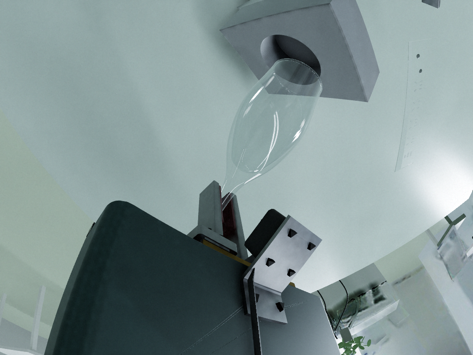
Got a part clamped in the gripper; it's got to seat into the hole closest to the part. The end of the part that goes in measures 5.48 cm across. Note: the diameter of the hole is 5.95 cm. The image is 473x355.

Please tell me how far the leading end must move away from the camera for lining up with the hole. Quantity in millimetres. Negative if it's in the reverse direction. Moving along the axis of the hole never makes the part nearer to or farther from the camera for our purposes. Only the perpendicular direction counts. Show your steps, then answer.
Leading end at [297, 78], hole at [289, 61]
Gap along the axis ≈ 6.4 mm
Pushed straight in, it lands at [300, 73]
Its miss has a component of 4.7 px away from the camera
Scale that way ≈ 0.66 px/mm
Offset = 4.7 / 0.66 = 7.1 mm
Answer: -7.1
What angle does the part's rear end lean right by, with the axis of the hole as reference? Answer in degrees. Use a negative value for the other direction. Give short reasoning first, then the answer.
Leading end at [297, 78]
50 mm back along its center line: [271, 120]
If it were straight, that would be at [271, 120]
The difference has a component of 0.4 px right
At about 1.22 px/mm, that's 0.4 / 1.22 = 0.3 mm
Its rear end leans asin(0.3 / 50) = 0° that way
Answer: 0
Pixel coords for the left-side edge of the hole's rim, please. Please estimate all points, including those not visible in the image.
[261, 43]
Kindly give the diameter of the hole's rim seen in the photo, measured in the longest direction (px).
68
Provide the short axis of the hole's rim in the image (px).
40
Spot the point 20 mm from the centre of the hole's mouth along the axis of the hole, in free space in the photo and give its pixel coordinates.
[279, 76]
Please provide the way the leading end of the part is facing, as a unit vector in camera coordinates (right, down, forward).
[0.52, -0.84, 0.16]
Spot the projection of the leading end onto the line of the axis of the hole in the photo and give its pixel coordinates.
[286, 65]
